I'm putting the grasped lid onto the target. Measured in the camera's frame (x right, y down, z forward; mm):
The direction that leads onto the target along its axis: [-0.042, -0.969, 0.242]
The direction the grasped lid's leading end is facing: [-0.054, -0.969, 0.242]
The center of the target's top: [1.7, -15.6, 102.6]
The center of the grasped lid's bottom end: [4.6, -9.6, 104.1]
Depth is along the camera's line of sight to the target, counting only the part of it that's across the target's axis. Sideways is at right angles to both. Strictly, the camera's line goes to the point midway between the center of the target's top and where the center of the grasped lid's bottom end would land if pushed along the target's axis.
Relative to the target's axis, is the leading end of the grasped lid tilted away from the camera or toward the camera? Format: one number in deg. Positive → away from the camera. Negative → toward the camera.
0

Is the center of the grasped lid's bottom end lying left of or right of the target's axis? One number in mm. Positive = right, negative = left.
+2.6

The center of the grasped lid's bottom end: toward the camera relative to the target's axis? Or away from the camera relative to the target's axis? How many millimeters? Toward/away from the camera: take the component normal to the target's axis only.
away, 3.1 mm

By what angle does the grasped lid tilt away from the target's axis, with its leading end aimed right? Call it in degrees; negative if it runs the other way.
-1
